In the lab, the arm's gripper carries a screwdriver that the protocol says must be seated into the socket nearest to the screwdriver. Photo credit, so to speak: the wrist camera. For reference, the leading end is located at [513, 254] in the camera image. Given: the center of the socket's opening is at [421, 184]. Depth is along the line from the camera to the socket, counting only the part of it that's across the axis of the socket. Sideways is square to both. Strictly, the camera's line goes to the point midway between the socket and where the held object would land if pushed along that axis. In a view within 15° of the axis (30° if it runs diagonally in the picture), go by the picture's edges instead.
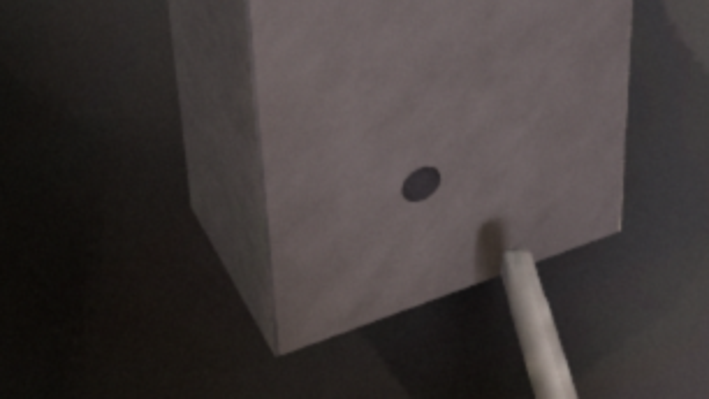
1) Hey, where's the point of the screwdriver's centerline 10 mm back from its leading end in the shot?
[530, 310]
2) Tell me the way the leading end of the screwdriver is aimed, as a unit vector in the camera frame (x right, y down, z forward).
[-0.18, -0.51, 0.84]
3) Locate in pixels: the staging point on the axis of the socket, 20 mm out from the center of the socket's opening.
[491, 280]
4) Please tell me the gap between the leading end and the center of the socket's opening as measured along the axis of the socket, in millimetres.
18 mm
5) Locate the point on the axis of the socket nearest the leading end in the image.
[484, 271]
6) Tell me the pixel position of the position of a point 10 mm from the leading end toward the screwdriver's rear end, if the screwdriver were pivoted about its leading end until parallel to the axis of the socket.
[552, 306]
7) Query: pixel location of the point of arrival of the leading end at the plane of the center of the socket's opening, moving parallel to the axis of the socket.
[448, 169]
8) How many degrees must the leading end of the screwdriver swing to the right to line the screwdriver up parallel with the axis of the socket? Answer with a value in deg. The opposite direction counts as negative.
-14
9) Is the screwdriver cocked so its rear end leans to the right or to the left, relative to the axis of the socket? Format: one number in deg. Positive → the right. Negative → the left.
-14
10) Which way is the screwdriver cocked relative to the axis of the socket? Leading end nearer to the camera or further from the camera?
further
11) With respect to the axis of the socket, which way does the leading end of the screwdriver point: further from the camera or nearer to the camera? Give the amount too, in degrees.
further, 8°
